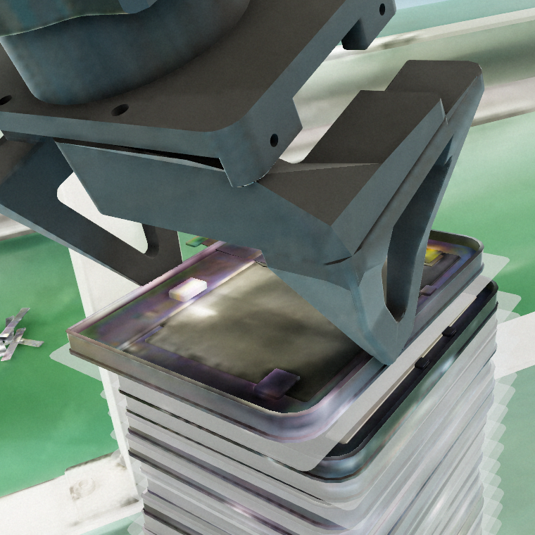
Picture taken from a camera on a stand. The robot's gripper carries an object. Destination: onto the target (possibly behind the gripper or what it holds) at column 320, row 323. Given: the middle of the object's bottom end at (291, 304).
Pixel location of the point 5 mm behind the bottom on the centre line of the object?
(290, 291)
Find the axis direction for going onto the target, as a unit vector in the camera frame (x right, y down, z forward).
[0.11, 0.89, 0.44]
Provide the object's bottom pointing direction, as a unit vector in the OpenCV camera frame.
[0.11, 0.90, 0.43]
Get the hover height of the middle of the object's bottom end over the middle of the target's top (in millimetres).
14.9
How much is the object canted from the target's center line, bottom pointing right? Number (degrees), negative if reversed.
0
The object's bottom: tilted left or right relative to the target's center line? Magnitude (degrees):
0°
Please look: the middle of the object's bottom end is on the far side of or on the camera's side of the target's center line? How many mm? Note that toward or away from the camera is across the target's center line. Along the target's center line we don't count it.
11.3 mm to the camera's side
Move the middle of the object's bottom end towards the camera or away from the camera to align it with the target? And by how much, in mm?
11.3 mm away
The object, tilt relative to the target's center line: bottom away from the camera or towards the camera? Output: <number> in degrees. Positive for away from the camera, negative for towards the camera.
-1
